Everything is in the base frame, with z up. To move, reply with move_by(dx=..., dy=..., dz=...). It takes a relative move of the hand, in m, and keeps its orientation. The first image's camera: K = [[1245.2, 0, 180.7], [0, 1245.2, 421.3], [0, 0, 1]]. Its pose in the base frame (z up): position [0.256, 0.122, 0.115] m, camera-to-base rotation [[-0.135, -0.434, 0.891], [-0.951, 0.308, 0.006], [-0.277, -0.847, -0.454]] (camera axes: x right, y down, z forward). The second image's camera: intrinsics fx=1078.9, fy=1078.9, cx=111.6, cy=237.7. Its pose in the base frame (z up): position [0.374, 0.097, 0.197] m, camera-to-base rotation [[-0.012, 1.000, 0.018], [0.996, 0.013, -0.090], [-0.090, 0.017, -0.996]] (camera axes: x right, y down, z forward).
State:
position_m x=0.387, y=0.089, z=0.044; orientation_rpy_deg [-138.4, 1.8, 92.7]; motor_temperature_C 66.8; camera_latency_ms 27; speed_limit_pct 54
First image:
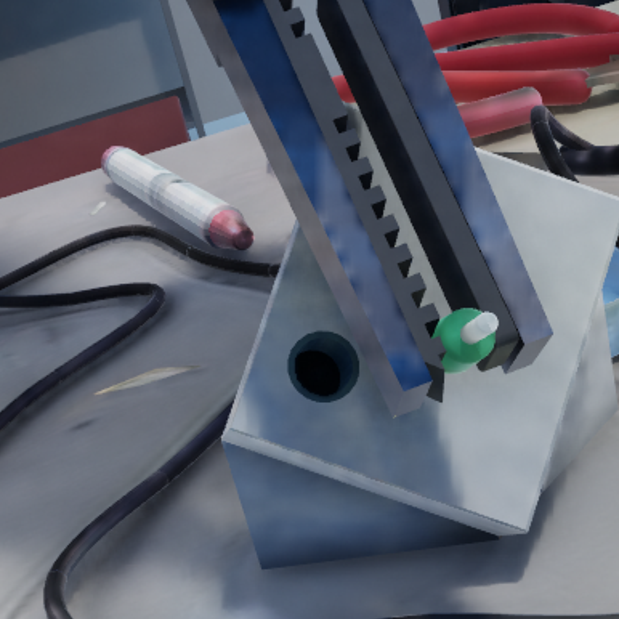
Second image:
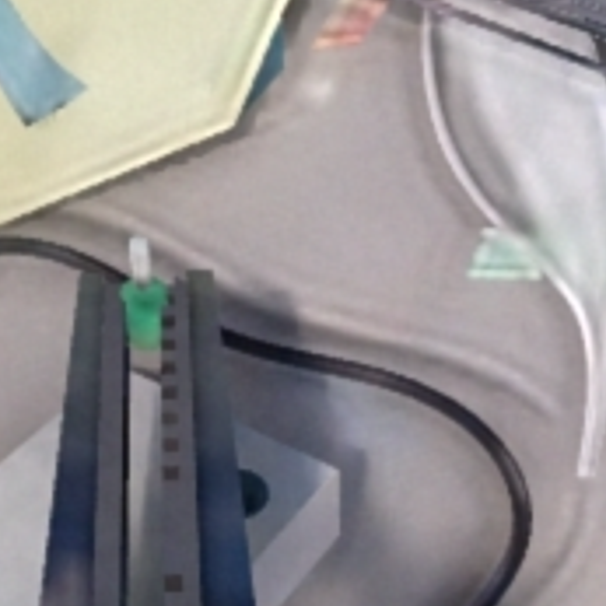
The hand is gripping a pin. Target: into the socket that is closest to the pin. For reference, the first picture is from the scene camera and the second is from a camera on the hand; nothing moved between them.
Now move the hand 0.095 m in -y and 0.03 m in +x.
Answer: move_by(dx=0.030, dy=-0.095, dz=0.000)

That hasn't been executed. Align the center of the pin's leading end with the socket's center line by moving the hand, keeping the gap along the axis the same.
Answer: move_by(dx=0.002, dy=0.010, dz=0.005)
